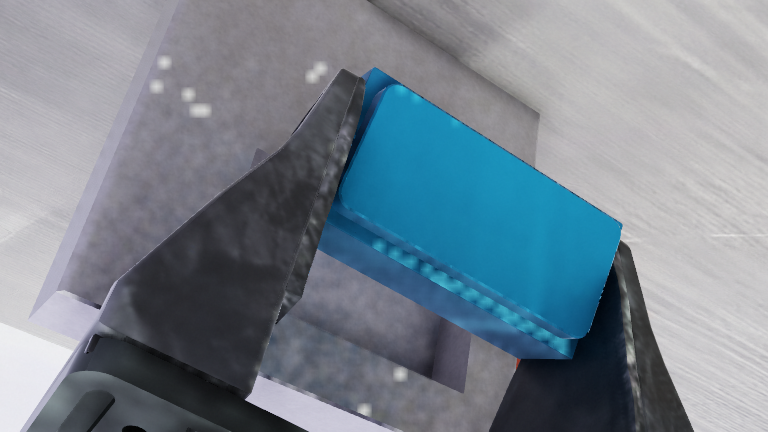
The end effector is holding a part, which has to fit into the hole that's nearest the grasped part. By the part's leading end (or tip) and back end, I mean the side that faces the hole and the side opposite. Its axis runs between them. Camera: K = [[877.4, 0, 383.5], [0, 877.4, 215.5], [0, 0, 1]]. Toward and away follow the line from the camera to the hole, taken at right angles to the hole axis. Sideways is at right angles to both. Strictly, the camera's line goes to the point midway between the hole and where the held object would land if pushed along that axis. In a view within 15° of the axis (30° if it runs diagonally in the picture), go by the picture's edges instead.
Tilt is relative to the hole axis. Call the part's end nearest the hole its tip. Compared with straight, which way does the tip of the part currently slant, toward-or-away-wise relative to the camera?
Away from the camera
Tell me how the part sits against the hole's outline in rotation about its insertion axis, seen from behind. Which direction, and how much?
Clockwise, 4.5 degrees
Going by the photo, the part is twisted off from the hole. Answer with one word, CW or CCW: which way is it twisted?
CW
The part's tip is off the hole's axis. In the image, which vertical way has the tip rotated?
Up
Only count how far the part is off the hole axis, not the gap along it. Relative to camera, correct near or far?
Near
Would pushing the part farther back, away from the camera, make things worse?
Yes
